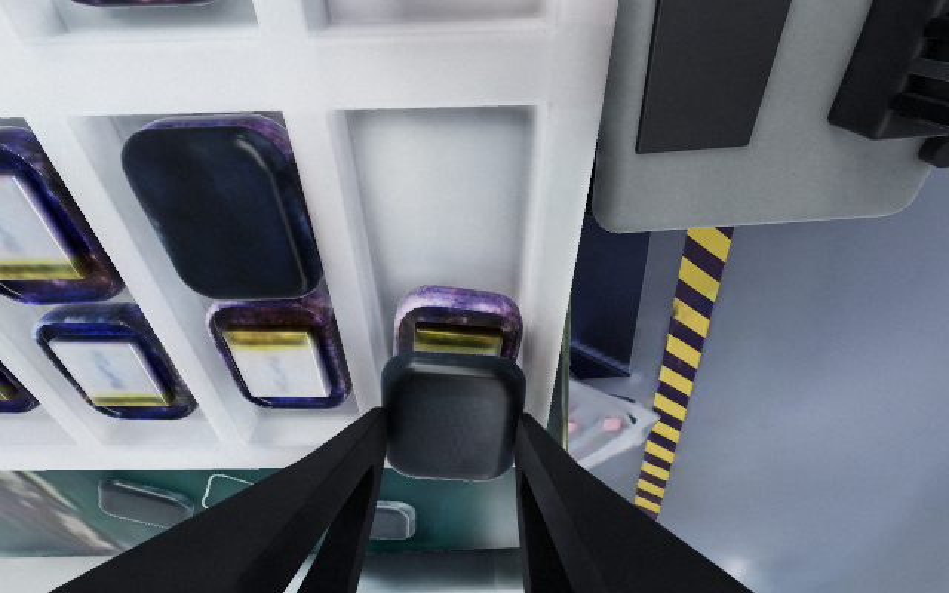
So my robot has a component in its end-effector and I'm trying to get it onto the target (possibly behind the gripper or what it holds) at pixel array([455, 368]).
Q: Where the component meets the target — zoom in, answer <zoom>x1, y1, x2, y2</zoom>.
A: <zoom>330, 250, 570, 490</zoom>
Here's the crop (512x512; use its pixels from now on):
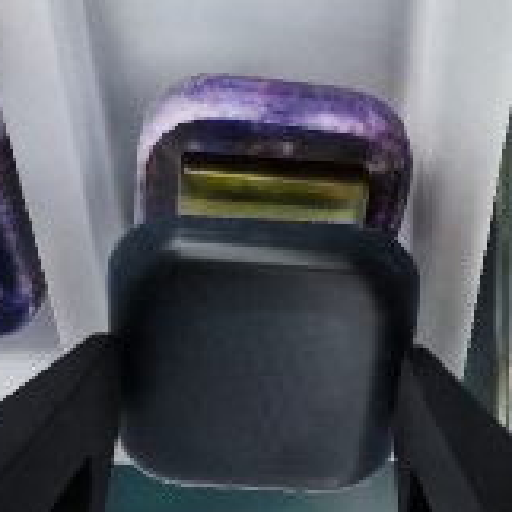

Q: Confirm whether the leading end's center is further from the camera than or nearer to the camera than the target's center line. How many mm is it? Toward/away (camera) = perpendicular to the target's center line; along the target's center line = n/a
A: 0.1 mm further

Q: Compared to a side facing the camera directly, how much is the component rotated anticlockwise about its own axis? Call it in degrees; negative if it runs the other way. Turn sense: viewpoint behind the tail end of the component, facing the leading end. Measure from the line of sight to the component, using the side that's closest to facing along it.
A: 1.2

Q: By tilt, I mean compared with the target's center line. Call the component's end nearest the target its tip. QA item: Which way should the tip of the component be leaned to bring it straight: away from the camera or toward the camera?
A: The tip should be leaned 6.3° toward the camera.

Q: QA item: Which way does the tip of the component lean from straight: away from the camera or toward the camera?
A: The tip leans 6.3° away from the camera.

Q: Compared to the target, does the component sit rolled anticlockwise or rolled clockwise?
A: anticlockwise

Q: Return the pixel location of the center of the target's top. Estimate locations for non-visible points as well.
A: [266, 251]

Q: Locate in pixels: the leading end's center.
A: [260, 360]

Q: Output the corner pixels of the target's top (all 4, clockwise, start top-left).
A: [176, 168], [372, 185], [345, 324], [173, 310]

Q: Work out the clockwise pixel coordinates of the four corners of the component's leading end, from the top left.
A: [100, 208], [432, 226], [390, 484], [118, 471]

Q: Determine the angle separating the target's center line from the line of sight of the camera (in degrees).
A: 45.8

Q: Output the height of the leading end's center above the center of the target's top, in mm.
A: 19.4

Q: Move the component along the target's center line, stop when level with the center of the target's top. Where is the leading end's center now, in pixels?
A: [267, 252]

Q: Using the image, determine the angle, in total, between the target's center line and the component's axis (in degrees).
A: 6.3
